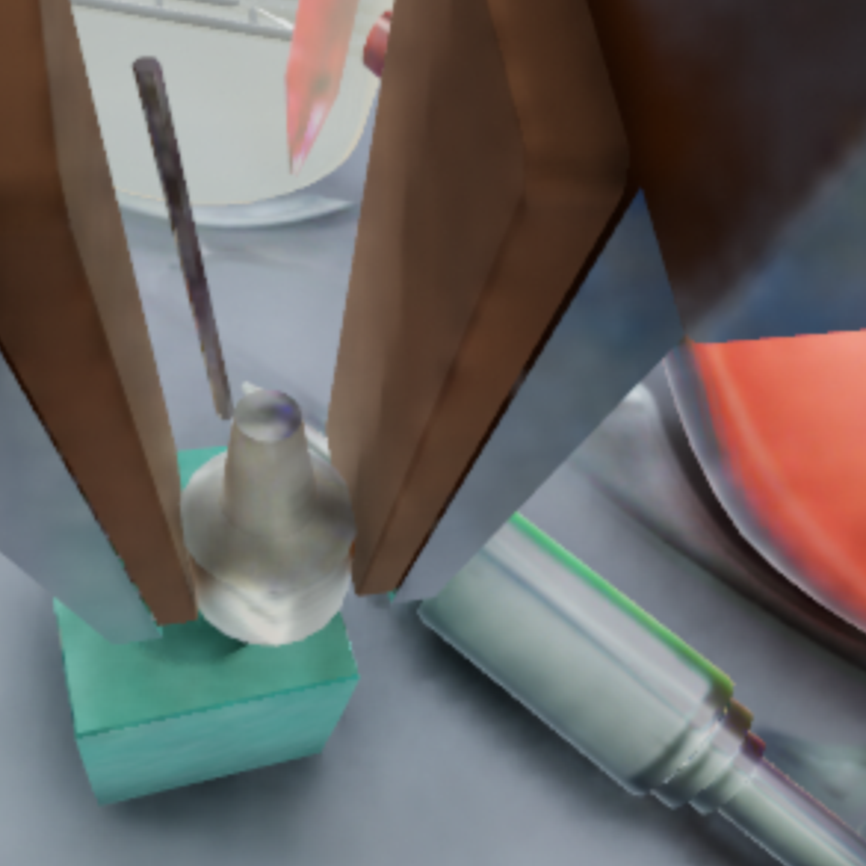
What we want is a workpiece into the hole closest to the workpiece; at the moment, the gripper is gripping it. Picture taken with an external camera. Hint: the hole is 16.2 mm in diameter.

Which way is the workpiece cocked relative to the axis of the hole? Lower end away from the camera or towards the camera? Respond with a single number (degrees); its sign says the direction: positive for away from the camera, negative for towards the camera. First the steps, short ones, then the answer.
If it were straight, the workpiece would be seen about 29° from end-on
It's seen about 29° from end-on
Its upper end leans 29 - 29 = 0°
=> 0

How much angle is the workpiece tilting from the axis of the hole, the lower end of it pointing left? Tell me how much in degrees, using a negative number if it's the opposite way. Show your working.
Lower end at [270, 573]
30 mm back along its center line: [266, 282]
If it were straight, that would be at [327, 294]
The difference has a component of 62.1 px left
At about 20.05 px/mm, that's 62.1 / 20.05 = 3.1 mm
Its upper end leans asin(3.1 / 30) = 6° that way, so its lower end points right
=> -6

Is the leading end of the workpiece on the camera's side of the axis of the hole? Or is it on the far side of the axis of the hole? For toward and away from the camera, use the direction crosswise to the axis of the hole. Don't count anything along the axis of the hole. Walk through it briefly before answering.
Lower end at [270, 573], hole at [192, 586]
Gap along the axis ≈ 14.6 mm
Pushed straight in, it lands at [255, 644]
Its miss has a component of 51.7 px towards the camera
Scale that way ≈ 9.2 px/mm
Offset = 51.7 / 9.2 = 5.6 mm
=> Camera's side

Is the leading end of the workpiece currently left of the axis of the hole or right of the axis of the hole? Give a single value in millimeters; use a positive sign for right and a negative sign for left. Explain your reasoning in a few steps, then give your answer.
Lower end at [270, 573], hole at [192, 586]
Gap along the axis ≈ 14.6 mm
Pushed straight in, it lands at [255, 644]
Its miss has a component of 68.9 px right
Scale that way ≈ 10.42 px/mm
Offset = 68.9 / 10.42 = 6.6 mm
=> +6.6
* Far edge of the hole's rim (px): [202, 516]
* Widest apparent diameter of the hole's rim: 169 px
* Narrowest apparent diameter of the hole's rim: 145 px
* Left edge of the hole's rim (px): [106, 576]
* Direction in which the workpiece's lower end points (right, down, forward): [-0.13, 0.47, 0.87]
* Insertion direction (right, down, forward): [-0.24, 0.45, 0.86]
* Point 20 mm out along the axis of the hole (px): [197, 468]
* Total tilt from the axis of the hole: 6 deg
